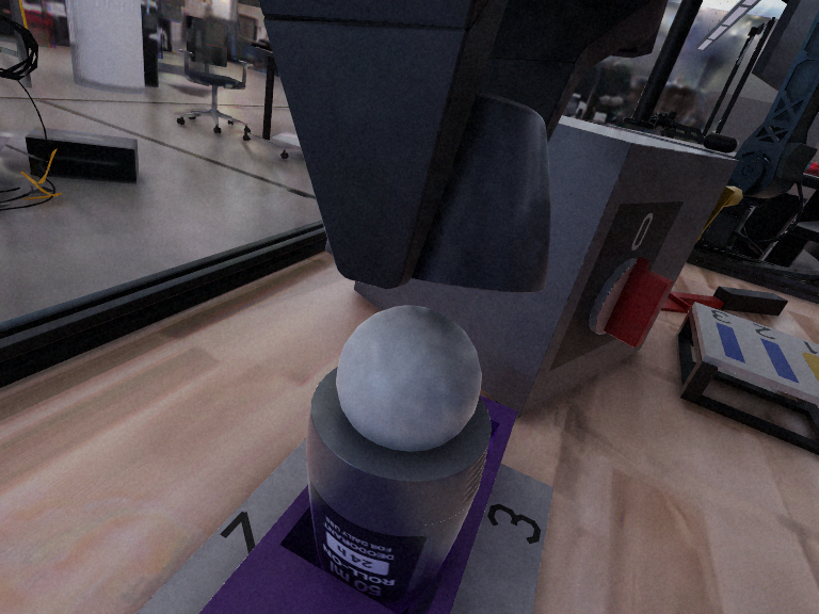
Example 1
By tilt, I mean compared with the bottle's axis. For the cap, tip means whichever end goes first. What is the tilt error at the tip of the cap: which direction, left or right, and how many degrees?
Right, 4°
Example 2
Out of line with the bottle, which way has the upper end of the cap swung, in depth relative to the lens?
Away from the lens
